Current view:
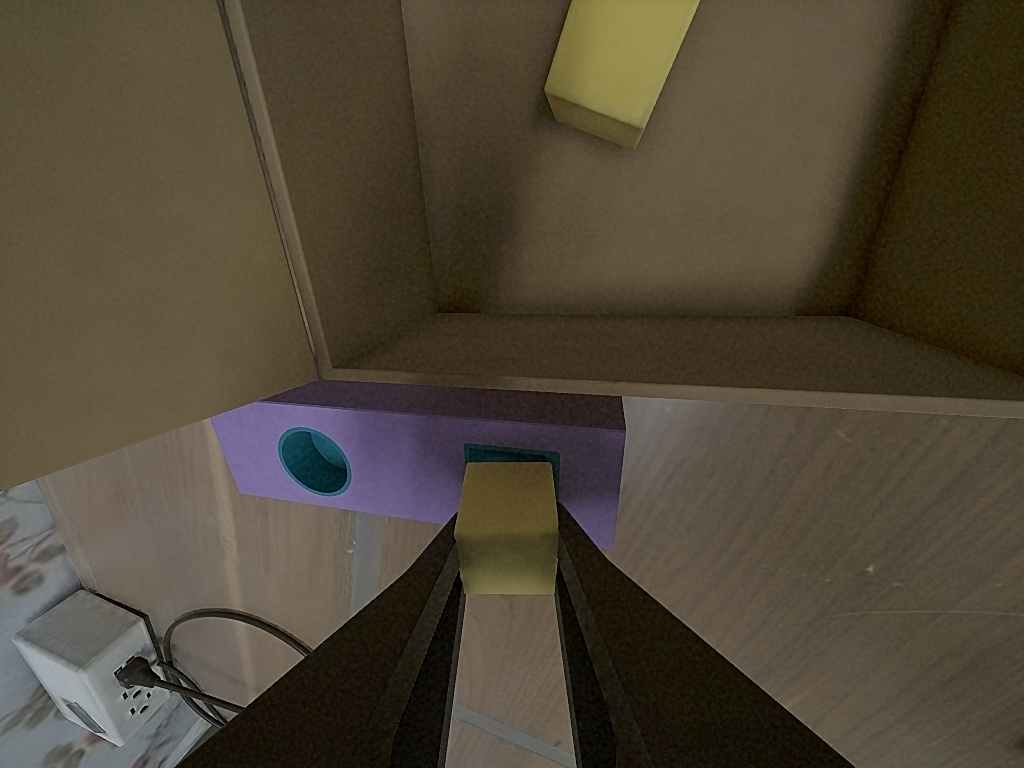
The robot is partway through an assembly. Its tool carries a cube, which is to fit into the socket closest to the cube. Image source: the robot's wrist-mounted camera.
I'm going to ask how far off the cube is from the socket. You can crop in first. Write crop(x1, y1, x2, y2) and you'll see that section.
crop(420, 390, 650, 620)
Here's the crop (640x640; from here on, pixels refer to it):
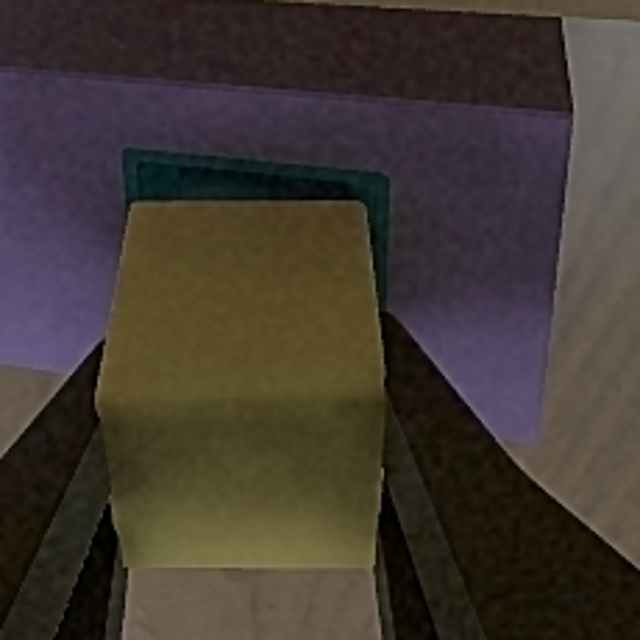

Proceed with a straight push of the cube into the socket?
No. Swing the cube's tail end 13° to the left and 3° nearer to the camera, pivoting on its leading end. Move the cube 2 mm further from the camera. Then guide it straight in.

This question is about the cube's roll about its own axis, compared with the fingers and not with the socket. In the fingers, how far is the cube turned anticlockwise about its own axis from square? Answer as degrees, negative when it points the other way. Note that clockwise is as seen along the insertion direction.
0

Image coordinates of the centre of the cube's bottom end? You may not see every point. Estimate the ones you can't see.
(250, 283)

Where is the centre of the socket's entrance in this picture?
(255, 271)

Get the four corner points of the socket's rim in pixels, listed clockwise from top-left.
(135, 160), (374, 184), (370, 377), (152, 346)

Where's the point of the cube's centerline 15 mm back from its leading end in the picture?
(246, 394)

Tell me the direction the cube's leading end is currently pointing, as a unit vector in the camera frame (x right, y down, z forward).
[0.02, -0.49, 0.87]

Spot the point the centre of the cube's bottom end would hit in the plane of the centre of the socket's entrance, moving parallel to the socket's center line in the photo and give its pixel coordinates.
(259, 256)
